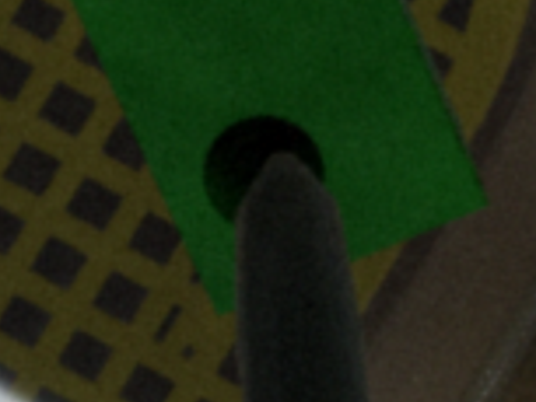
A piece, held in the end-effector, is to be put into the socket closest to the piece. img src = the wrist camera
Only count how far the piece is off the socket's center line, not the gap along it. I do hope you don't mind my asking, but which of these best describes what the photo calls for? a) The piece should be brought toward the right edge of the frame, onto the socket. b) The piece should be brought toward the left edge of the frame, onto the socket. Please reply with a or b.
b

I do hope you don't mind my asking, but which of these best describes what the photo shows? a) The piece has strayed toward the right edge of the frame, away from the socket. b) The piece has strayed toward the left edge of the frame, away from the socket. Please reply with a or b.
a

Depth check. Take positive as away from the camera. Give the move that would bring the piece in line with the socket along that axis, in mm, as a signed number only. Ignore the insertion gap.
+3.3

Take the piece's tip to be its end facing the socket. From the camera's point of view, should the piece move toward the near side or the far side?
Toward the far side.

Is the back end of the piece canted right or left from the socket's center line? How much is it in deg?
0°
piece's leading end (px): (283, 163)
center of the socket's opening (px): (263, 174)
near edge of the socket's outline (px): (258, 115)
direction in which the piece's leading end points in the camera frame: [0.03, -0.15, 0.99]
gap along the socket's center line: 6.5 mm
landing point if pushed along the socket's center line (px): (281, 144)
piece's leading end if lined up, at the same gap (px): (265, 194)
